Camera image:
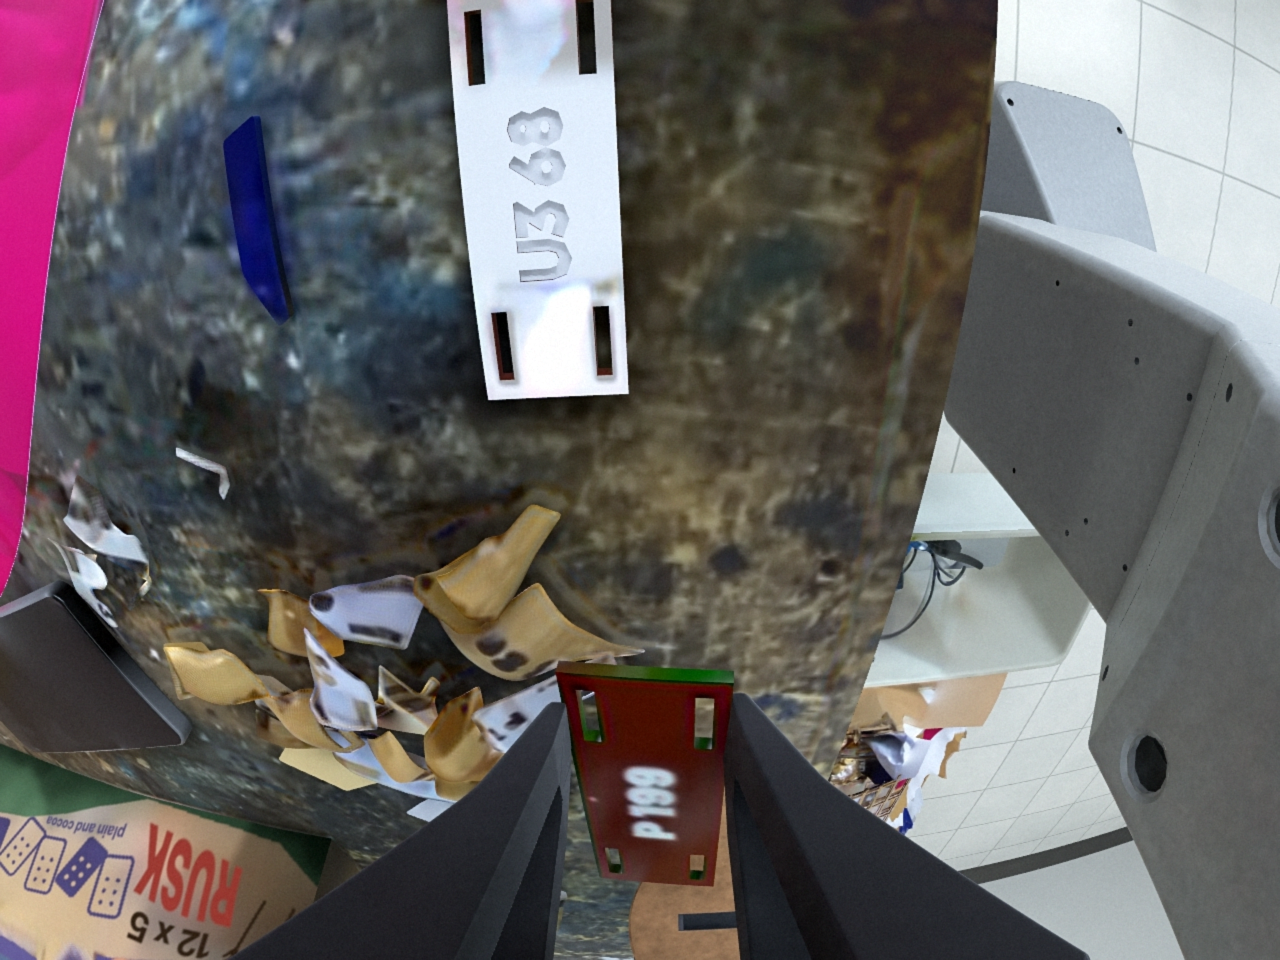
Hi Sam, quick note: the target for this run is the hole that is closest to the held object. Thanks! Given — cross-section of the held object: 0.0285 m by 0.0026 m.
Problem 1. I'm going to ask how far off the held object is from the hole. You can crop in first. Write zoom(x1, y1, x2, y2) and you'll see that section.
zoom(490, 490, 960, 960)
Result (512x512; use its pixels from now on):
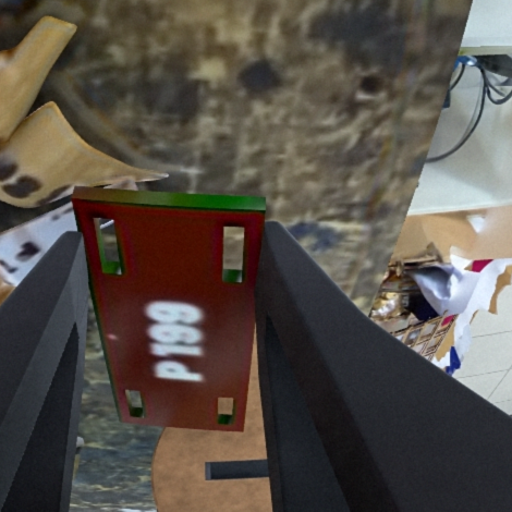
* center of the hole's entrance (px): (271, 467)
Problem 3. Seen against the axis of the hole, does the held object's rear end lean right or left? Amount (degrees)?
right, 1 degree
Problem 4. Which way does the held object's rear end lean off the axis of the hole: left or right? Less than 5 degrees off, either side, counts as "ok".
ok
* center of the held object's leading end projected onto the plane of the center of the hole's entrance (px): (185, 457)
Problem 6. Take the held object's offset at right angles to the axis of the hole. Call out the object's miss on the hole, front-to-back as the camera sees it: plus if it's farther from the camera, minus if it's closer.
+3 mm
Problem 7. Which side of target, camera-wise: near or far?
Far.
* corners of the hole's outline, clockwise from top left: (210, 462), (331, 454), (333, 470), (210, 479)
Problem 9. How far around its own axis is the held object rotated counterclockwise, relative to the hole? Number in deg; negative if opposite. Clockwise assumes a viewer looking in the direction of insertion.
-6
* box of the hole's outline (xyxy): [210, 454, 333, 479]
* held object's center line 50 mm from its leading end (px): (174, 310)
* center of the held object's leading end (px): (181, 423)
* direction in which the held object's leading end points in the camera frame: [0.04, 0.86, 0.51]
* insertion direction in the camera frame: [0.06, 0.86, 0.51]
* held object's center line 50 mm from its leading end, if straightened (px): (169, 310)
